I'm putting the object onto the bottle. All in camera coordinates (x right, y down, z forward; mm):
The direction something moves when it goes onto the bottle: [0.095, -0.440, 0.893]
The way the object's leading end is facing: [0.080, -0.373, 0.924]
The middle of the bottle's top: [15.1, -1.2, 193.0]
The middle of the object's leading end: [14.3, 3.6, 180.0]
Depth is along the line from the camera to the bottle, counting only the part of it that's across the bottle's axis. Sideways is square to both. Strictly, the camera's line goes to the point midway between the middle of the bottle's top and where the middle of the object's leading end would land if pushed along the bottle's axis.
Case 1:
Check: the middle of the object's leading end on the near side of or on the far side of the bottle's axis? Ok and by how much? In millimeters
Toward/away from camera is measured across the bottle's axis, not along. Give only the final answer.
Near side, 1.5 mm
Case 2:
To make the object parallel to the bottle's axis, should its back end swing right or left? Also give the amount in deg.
Left, 1 degree
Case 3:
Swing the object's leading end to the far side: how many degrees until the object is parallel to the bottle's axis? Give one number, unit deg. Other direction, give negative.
-4
